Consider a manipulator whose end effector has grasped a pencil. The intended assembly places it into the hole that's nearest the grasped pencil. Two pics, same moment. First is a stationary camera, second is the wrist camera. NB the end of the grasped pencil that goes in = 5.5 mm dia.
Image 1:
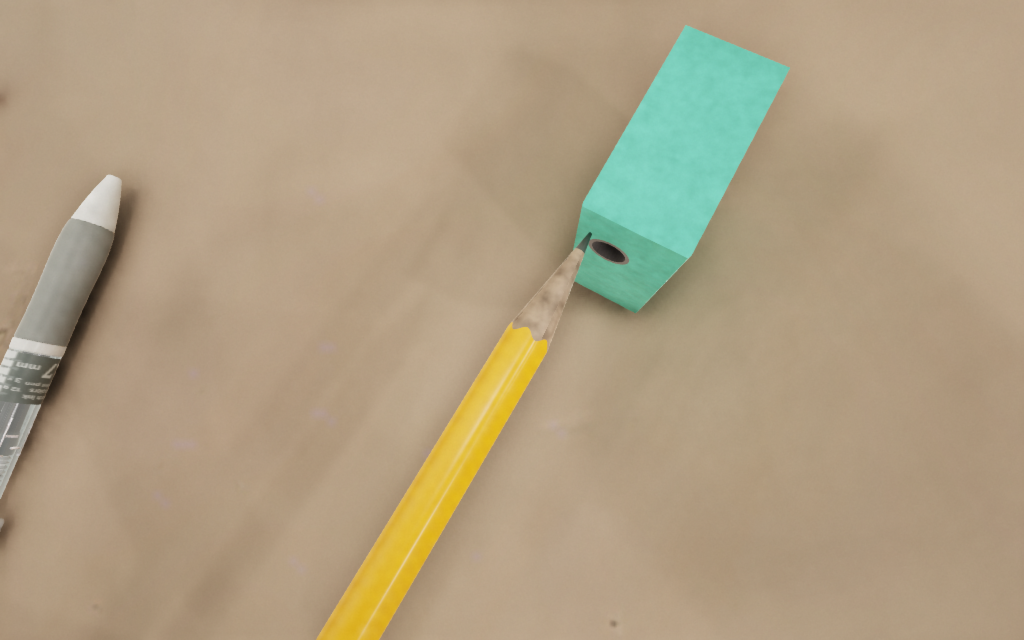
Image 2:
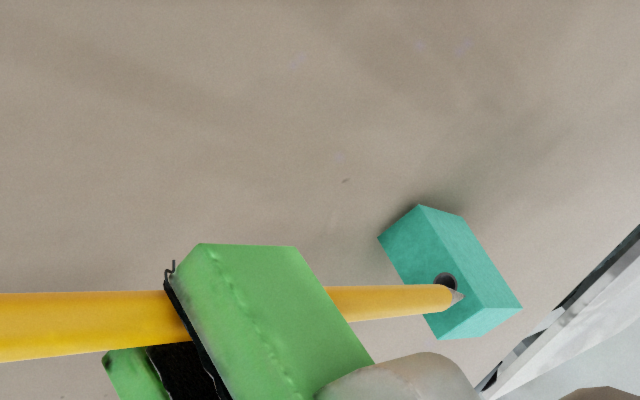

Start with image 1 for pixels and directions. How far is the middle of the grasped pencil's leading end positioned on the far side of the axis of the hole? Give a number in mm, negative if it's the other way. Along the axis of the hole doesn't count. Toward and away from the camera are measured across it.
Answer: -6

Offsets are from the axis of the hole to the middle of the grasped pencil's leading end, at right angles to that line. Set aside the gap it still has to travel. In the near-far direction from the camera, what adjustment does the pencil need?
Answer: Move it farther from the camera.

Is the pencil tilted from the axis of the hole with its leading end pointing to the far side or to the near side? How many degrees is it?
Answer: 3.3° to the far side

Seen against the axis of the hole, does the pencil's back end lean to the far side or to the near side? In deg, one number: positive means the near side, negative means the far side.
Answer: 3.3

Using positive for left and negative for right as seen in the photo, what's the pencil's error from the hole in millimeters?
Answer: +4 mm

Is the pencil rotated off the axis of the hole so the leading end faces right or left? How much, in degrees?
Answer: 1.0° right

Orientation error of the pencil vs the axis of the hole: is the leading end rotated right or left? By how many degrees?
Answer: 1.0° right

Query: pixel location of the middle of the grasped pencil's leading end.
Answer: [590, 232]

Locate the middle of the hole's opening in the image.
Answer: [608, 252]

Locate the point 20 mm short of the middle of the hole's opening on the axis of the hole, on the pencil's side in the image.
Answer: [552, 351]

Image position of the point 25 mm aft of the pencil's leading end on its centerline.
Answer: [511, 364]

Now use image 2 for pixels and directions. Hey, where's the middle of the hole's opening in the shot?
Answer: [445, 285]

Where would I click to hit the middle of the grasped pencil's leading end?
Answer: [464, 296]

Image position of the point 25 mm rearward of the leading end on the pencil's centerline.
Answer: [432, 298]

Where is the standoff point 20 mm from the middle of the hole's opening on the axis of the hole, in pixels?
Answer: [415, 283]

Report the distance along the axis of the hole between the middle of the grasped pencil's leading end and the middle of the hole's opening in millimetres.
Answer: 1 mm

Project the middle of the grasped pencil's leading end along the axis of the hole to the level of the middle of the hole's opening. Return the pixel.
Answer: [466, 296]

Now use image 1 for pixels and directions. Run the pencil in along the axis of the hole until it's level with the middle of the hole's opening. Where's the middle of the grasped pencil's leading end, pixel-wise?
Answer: [593, 228]
